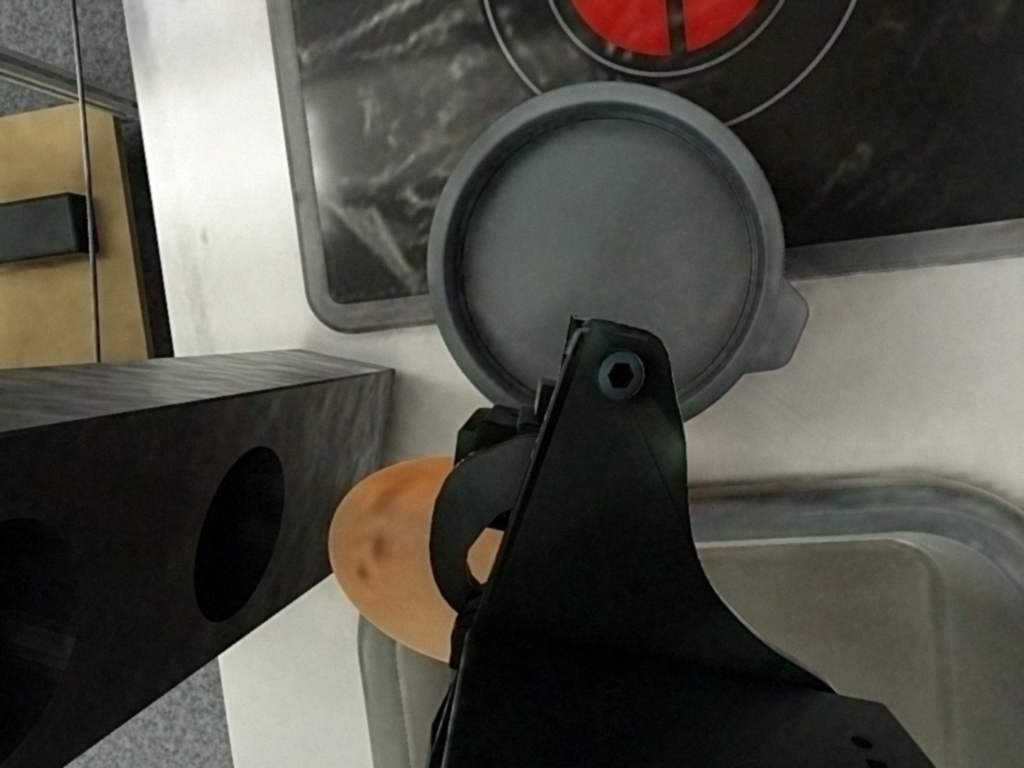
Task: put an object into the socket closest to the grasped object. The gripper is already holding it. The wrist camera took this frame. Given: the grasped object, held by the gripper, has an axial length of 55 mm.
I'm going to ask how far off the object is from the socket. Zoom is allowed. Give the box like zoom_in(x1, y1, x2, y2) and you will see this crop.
zoom_in(140, 280, 590, 730)
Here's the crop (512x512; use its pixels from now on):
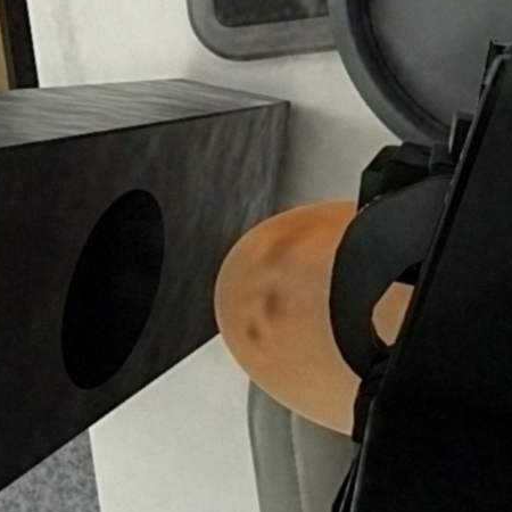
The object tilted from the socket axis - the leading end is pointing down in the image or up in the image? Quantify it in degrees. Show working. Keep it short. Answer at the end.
Leading end at [219, 277]
20 mm back along its center line: [337, 308]
If it were straight, that would be at [335, 306]
The difference has a component of 1.5 px down in the image
At about 6.38 px/mm, that's 1.5 / 6.38 = 0.2 mm
Its rear end leans asin(0.2 / 20) = 1° that way, so its leading end points up in the image
So: 1° up
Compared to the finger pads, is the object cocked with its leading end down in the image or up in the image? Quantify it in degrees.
2° up
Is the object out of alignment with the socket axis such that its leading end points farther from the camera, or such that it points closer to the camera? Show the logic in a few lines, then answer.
Leading end at [219, 277]
20 mm back along its center line: [337, 308]
If it were straight, that would be at [335, 306]
The difference has a component of 3.0 px farther from the camera
At about 1.4 px/mm, that's 3.0 / 1.4 = 2.1 mm
Its rear end leans asin(2.1 / 20) = 6° that way, so its leading end points closer to the camera
So: Closer
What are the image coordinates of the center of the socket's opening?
[117, 288]
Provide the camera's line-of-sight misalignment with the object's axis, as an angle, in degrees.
76
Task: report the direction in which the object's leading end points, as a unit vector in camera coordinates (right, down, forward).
[-0.97, -0.24, 0.08]
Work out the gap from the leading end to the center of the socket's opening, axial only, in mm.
16.5
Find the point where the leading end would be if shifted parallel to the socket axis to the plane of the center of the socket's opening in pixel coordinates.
[127, 254]
